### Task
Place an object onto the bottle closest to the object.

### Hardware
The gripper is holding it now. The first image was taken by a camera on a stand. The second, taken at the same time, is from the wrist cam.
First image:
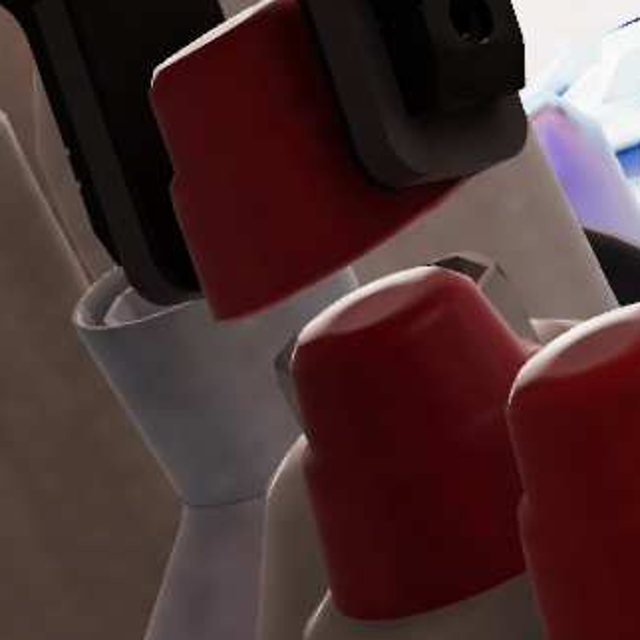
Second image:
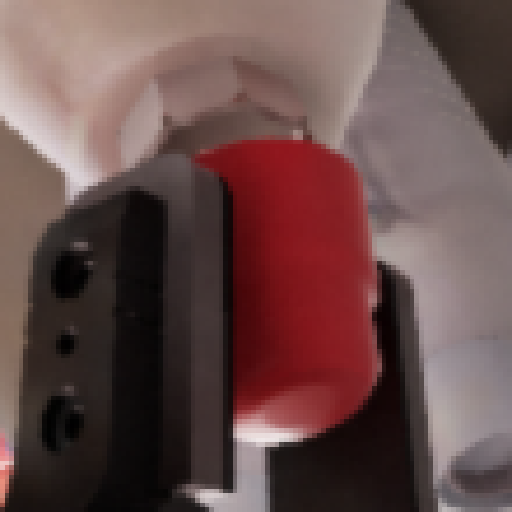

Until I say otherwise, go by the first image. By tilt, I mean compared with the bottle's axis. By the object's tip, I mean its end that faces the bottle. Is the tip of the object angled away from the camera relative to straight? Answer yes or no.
no
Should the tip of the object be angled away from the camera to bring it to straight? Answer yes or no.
yes
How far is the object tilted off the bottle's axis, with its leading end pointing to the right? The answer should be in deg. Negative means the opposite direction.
5
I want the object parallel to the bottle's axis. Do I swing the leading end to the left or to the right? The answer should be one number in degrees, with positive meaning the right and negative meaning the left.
-5
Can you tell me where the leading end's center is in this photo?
[350, 245]
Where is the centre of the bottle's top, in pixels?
[385, 313]
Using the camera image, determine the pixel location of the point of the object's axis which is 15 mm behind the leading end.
[280, 131]
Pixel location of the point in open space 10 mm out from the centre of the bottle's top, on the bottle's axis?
[347, 237]
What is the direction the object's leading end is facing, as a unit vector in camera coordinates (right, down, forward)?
[0.52, 0.84, 0.15]
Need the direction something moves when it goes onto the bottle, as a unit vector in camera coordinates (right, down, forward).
[0.42, 0.85, 0.31]
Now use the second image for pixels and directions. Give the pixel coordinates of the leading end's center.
[238, 224]
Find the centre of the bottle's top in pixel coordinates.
[225, 182]
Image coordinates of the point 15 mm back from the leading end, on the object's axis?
[269, 315]
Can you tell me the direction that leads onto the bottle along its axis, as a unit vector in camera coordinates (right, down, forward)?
[-0.15, -0.64, 0.76]
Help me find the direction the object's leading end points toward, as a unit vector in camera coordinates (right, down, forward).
[-0.23, -0.74, 0.63]
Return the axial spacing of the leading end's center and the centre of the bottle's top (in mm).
9.1 mm
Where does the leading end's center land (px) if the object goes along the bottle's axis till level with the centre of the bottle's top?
[226, 181]
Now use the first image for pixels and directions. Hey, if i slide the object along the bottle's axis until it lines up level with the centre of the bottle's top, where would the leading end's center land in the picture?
[384, 314]
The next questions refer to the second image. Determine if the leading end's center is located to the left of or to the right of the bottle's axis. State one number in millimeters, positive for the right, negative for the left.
0.2
